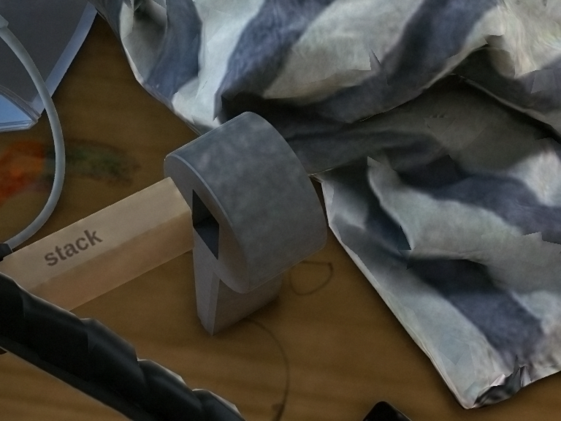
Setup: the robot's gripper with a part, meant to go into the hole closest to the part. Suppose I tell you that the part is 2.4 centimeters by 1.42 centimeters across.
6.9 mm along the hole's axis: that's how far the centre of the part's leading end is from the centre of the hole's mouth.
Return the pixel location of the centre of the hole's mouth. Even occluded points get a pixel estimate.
[205, 225]
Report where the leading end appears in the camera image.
[183, 212]
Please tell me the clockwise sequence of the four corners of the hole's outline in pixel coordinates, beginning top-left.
[192, 188], [219, 224], [218, 260], [192, 225]
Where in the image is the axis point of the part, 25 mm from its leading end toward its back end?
[110, 248]
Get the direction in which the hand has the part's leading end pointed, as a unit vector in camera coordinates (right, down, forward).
[0.87, -0.44, 0.24]
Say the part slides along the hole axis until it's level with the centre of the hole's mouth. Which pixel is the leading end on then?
[201, 201]
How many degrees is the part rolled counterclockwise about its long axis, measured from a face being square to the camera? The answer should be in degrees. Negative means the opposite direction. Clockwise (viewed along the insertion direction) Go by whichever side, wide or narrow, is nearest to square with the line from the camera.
27
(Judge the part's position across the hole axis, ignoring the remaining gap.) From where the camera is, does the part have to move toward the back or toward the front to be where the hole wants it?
back
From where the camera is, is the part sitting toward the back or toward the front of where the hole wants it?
front
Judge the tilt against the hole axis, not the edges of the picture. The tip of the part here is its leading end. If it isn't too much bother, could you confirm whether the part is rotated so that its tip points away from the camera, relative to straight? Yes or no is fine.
No
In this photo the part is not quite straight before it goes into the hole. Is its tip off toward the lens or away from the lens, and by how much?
Toward the lens, 4°
